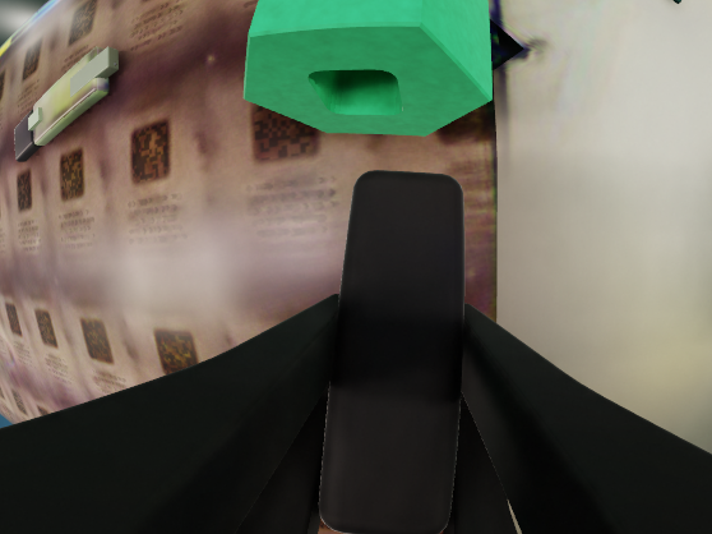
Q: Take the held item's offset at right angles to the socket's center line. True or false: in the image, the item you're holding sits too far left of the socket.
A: False
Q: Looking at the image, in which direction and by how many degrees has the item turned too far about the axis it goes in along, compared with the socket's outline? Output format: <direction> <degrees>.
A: clockwise 4
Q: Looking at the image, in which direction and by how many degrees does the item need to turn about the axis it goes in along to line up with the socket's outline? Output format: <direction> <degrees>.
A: counterclockwise 4
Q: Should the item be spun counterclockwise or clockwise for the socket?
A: Counterclockwise
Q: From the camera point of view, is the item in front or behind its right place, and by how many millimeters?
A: In front, 10 mm
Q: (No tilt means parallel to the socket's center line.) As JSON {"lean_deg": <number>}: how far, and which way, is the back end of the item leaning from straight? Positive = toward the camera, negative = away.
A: {"lean_deg": 19}
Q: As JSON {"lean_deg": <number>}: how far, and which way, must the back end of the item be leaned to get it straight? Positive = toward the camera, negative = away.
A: {"lean_deg": -19}
